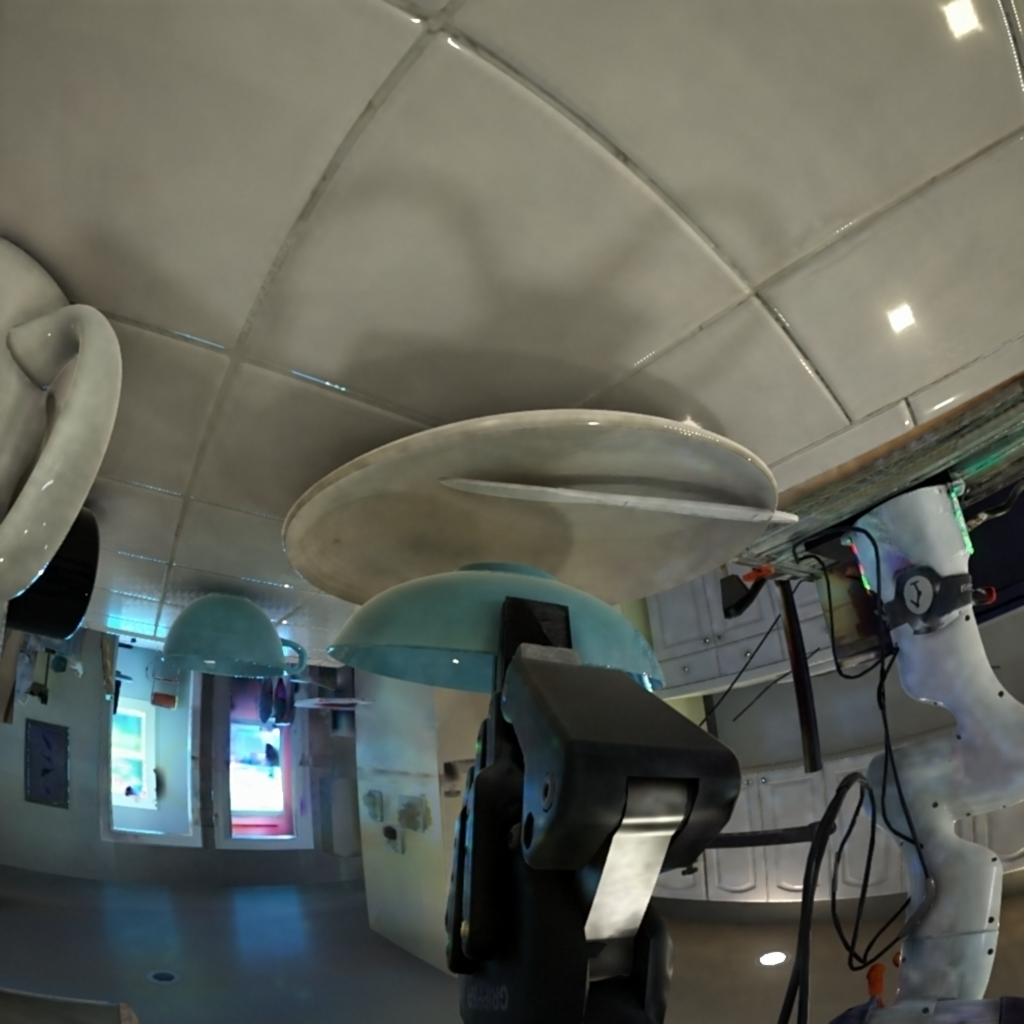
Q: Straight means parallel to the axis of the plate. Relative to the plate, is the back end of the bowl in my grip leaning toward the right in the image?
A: No

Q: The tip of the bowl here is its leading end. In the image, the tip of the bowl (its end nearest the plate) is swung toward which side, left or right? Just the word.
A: right

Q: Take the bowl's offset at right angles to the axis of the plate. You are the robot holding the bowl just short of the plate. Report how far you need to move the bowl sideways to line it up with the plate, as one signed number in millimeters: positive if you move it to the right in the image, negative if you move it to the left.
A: +13.8 mm

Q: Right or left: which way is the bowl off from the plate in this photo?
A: It's off to the left.

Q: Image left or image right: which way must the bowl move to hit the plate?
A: Image right

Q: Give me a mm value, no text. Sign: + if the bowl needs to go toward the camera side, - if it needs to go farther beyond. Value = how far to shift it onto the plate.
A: 8.1
